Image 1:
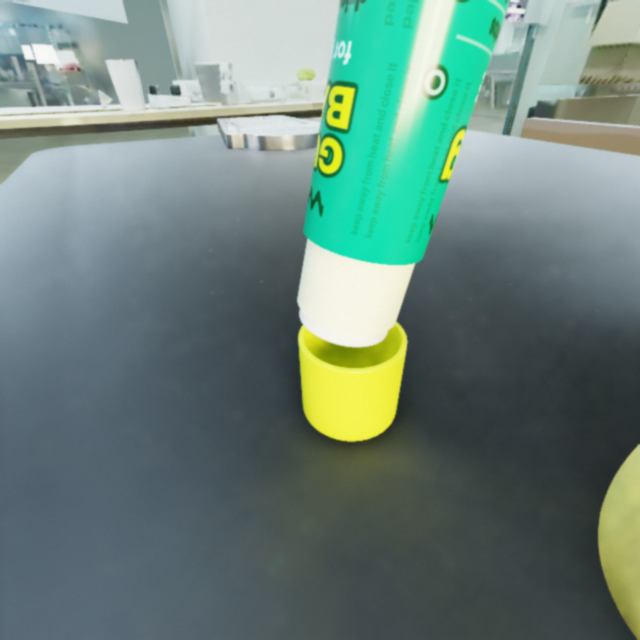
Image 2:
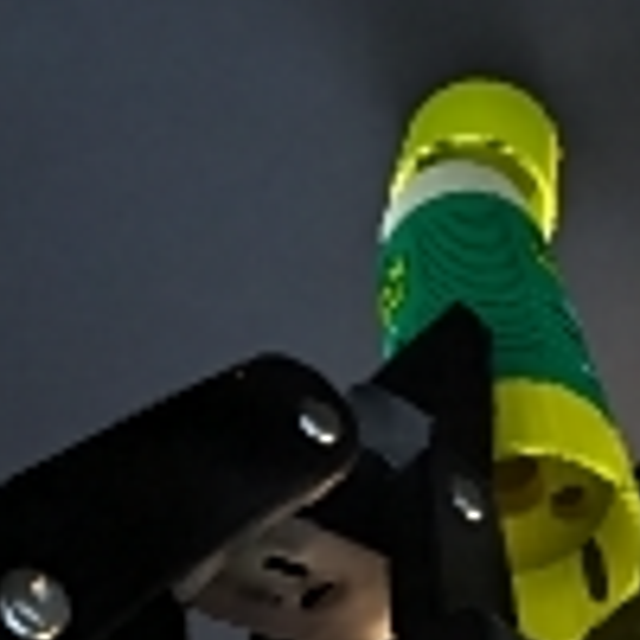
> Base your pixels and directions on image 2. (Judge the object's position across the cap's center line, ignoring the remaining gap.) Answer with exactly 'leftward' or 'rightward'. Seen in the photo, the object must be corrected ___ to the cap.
rightward
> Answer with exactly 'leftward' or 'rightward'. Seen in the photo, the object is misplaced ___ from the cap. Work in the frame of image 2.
leftward
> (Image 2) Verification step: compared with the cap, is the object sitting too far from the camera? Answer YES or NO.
YES
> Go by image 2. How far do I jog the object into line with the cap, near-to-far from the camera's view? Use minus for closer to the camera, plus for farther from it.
-1 mm
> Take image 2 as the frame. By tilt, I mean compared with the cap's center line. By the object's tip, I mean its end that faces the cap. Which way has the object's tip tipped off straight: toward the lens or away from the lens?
Away from the lens, by 8°.
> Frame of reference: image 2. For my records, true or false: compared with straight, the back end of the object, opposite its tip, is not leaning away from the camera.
True
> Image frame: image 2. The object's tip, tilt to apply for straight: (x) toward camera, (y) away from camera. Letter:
x
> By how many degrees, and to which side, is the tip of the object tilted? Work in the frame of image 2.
9° to the left
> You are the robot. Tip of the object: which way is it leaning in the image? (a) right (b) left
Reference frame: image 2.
b
